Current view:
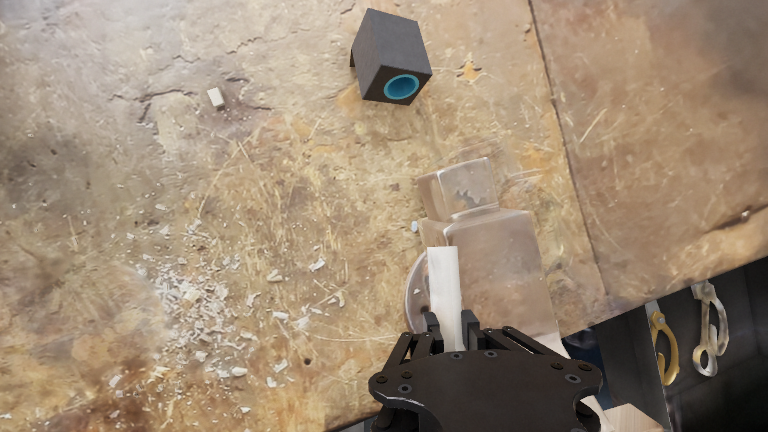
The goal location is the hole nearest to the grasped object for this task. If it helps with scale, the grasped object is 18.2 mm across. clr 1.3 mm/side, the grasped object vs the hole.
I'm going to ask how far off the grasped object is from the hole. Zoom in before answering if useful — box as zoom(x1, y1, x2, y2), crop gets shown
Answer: zoom(300, 20, 660, 380)
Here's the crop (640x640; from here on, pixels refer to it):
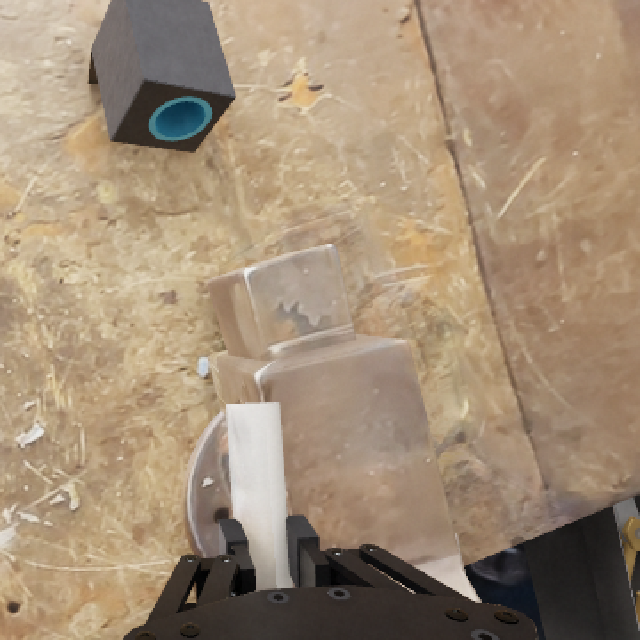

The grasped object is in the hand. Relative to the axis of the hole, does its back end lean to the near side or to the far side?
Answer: Far side

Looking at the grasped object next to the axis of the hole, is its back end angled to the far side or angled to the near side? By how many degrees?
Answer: 12° to the far side

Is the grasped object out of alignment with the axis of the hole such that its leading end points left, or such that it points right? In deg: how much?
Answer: 10° right
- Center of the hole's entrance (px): (180, 119)
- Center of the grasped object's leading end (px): (252, 401)
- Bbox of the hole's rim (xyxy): [155, 101, 205, 137]
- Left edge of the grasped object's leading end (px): (225, 403)
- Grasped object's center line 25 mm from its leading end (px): (257, 475)
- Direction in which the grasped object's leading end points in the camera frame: [-0.05, -1.00, 0.06]
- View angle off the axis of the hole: 52°
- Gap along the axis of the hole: 118.8 mm
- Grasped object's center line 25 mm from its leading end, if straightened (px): (270, 474)
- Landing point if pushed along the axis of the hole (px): (180, 119)
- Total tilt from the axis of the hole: 15°
